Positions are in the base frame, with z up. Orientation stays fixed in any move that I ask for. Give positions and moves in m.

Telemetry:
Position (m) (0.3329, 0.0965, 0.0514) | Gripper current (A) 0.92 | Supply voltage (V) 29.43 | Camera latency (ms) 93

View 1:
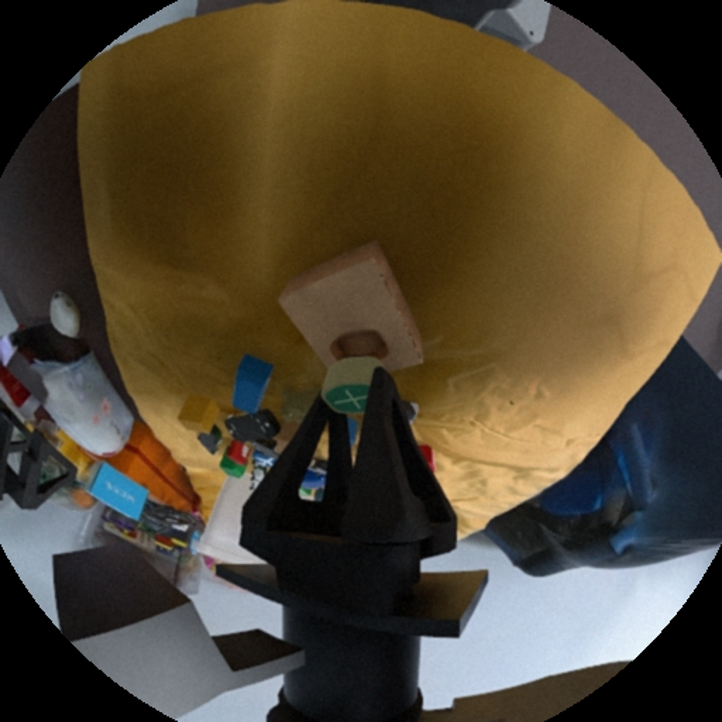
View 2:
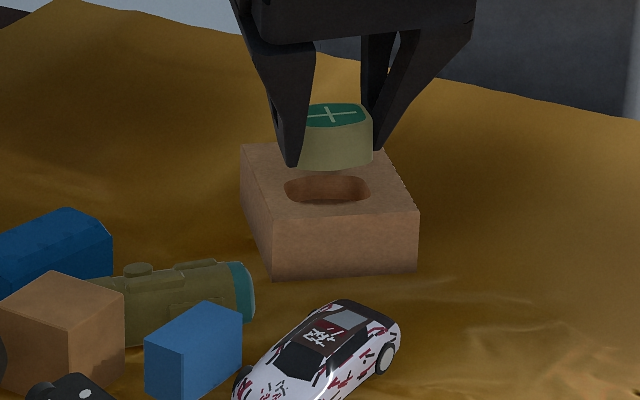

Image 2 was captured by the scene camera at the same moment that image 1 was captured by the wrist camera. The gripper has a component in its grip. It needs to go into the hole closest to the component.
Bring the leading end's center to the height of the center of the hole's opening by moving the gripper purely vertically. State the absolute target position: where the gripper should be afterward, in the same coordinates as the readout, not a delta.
(0.3329, 0.0965, 0.0363)

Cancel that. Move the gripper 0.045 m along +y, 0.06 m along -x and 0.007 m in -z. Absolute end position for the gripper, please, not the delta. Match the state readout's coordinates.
(0.2729, 0.1415, 0.0444)
